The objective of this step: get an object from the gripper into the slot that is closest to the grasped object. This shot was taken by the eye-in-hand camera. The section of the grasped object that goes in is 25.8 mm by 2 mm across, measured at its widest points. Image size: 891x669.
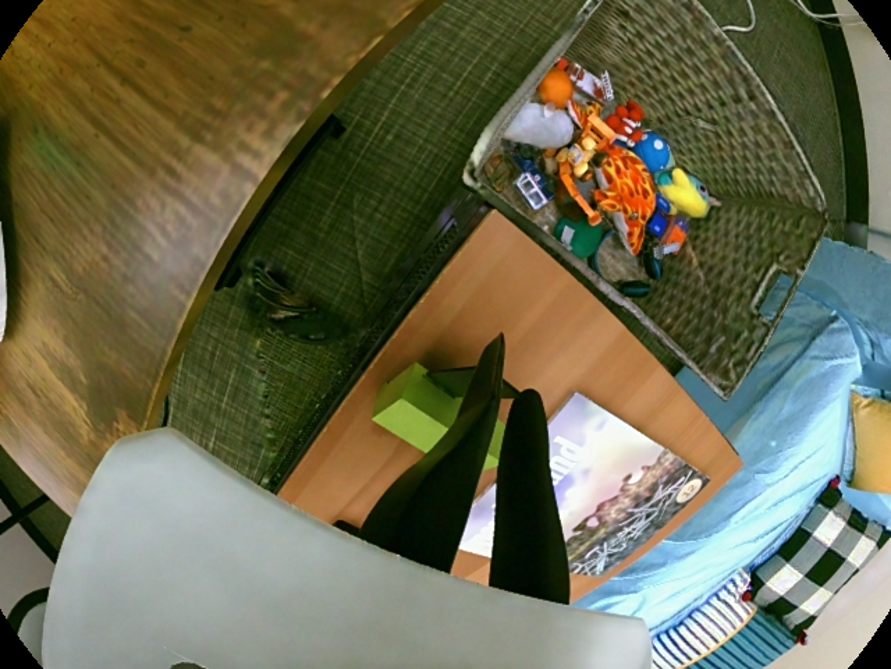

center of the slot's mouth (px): (439, 386)
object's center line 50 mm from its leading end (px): (485, 383)
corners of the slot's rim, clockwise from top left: (423, 373), (455, 396), (454, 399), (421, 376)
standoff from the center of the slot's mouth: 2.0 mm
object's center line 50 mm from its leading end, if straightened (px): (498, 346)
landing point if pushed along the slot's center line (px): (439, 386)
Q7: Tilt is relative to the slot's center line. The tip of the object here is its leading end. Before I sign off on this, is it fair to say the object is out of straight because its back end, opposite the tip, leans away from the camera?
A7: No
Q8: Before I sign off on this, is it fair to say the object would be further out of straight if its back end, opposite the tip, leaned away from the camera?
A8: No
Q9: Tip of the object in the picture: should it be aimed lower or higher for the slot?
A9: lower
